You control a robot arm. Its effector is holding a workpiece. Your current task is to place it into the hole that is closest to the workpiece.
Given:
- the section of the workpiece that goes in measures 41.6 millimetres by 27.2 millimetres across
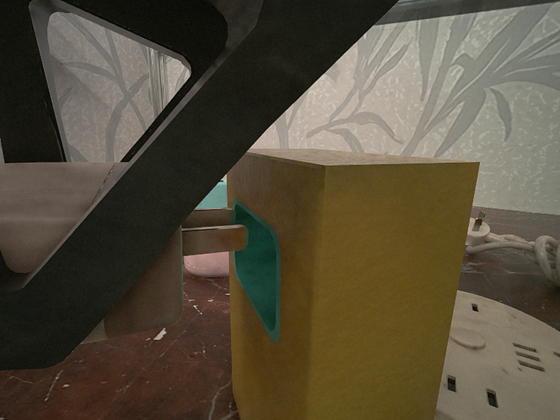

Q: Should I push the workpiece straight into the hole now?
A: No. Turn the workpiece 6.7° counterclockwise, as seen from its rear end. Shift the workpiece 9.3 mm down in the image and 13.7 mm away from the camera. Then push it straight in.

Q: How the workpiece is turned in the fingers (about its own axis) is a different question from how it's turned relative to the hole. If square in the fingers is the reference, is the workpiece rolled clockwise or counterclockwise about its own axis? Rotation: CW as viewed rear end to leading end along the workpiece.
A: clockwise

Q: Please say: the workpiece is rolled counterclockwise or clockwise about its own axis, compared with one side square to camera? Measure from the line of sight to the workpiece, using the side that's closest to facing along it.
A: clockwise

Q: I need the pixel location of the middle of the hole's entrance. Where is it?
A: [250, 258]

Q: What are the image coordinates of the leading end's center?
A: [241, 226]

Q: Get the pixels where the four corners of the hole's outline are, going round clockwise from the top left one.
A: [233, 200], [276, 237], [275, 341], [235, 271]

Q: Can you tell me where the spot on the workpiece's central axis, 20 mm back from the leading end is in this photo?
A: [158, 232]

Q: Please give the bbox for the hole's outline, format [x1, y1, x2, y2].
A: [233, 200, 276, 341]

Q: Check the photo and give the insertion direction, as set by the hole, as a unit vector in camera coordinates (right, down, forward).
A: [0.92, -0.08, 0.37]

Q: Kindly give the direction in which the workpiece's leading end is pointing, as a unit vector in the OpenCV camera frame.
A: [0.92, -0.05, 0.38]

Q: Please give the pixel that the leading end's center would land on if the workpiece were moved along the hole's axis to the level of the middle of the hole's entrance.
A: [260, 224]
